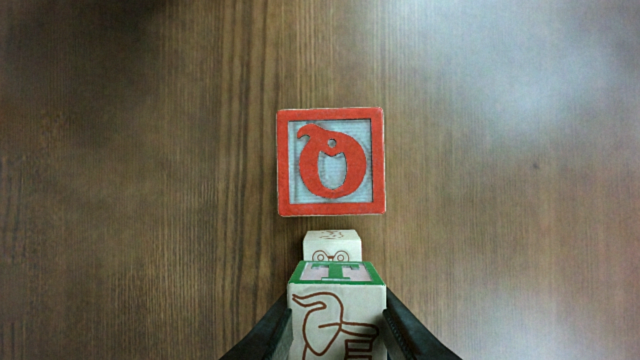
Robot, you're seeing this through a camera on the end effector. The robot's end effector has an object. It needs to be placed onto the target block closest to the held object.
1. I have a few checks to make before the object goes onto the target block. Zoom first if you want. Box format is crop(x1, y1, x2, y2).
crop(260, 170, 450, 360)
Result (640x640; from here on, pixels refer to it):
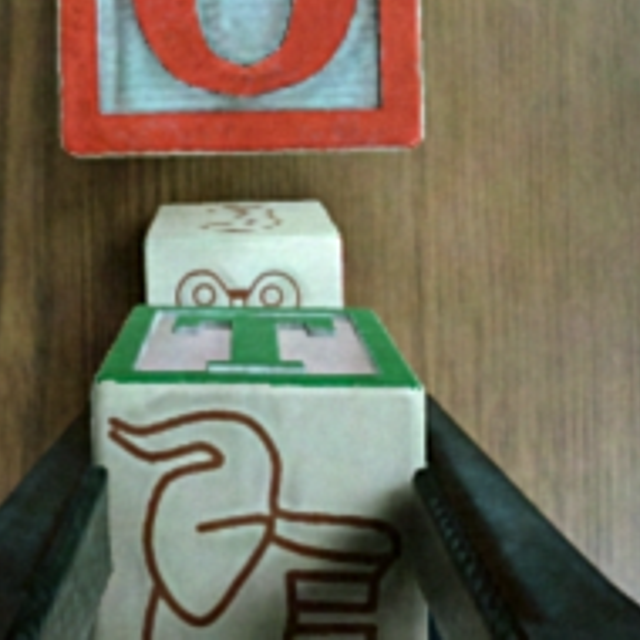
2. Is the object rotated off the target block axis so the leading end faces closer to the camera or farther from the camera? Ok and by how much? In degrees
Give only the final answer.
Farther, 4°
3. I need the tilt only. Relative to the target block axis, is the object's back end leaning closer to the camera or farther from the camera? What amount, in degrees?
Closer, 4°
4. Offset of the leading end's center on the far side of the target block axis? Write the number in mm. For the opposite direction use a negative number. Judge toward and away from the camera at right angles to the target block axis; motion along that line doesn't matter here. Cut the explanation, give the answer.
+3
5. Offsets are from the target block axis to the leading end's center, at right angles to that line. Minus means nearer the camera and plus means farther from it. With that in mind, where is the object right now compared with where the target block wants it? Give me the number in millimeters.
+3 mm
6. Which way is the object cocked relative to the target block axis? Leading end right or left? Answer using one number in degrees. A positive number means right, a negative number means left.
+1
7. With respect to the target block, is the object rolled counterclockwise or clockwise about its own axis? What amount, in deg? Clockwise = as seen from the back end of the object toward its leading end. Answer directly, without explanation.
Clockwise, 2°
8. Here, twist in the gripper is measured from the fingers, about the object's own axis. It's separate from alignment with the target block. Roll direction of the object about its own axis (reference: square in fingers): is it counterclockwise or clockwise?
Clockwise
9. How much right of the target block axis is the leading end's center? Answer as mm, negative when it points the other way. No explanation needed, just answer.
0
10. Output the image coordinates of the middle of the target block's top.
(245, 336)
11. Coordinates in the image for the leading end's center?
(253, 431)
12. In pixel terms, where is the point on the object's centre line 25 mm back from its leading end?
(256, 535)
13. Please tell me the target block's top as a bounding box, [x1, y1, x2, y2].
[142, 235, 349, 437]
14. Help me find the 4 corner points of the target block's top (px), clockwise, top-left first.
(142, 240), (342, 235), (349, 433), (148, 437)
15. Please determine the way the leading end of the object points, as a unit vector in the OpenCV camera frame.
[0.05, 0.09, 0.99]
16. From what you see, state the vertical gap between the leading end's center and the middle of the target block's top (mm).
25 mm
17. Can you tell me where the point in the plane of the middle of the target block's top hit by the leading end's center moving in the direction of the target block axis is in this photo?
(247, 355)
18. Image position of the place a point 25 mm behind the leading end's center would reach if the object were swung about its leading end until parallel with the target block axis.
(261, 555)
